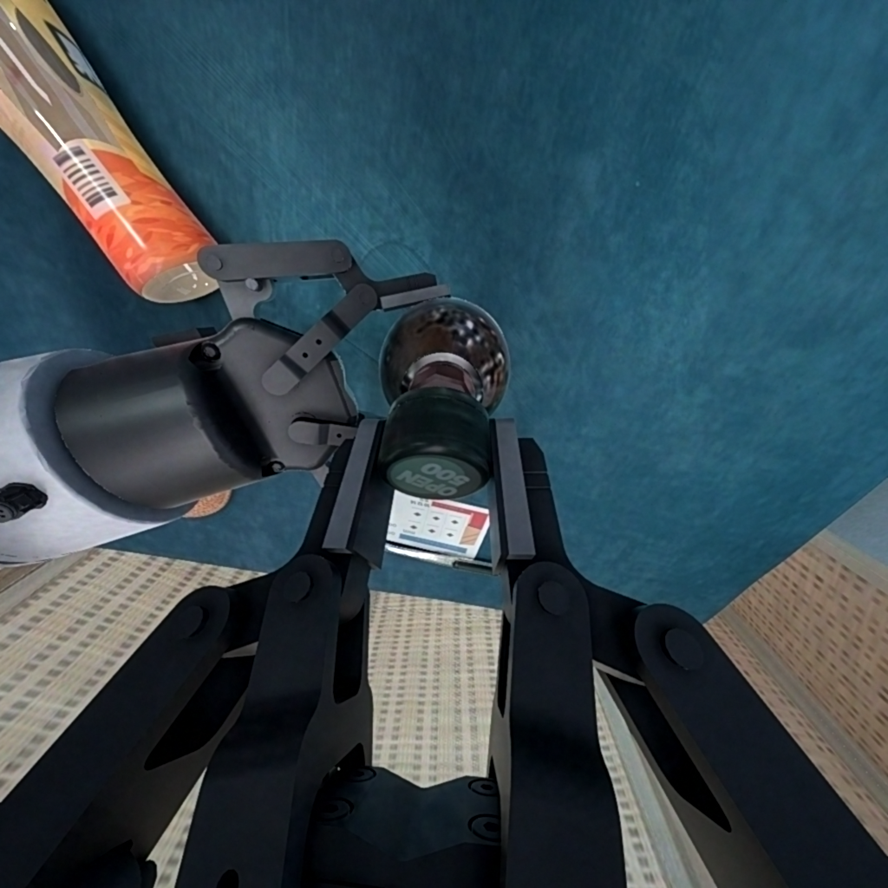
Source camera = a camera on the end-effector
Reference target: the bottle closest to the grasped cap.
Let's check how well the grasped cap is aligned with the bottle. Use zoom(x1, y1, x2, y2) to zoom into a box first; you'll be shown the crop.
zoom(360, 350, 520, 510)
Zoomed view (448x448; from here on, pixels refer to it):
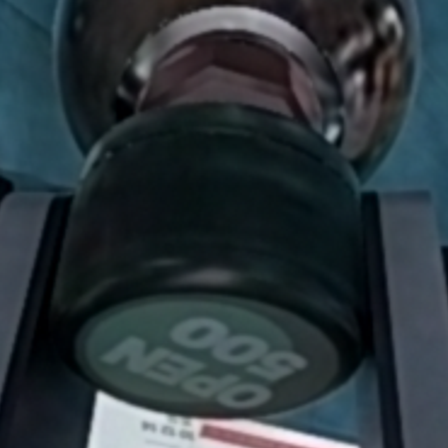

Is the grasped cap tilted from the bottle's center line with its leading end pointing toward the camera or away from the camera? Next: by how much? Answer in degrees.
27.0° toward

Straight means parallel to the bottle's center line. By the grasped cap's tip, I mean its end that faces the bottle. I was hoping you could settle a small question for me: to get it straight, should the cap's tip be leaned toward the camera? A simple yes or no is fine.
No
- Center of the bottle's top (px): (225, 170)
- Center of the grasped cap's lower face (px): (219, 203)
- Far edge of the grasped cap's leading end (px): (212, 280)
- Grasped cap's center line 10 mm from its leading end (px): (213, 282)
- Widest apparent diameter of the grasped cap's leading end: 281 px
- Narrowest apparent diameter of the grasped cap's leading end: 182 px
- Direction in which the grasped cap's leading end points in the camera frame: [0.05, -0.82, 0.57]
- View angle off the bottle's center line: 21.3°
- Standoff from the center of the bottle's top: 10 mm
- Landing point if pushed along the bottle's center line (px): (223, 168)
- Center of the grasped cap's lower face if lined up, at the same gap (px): (222, 205)
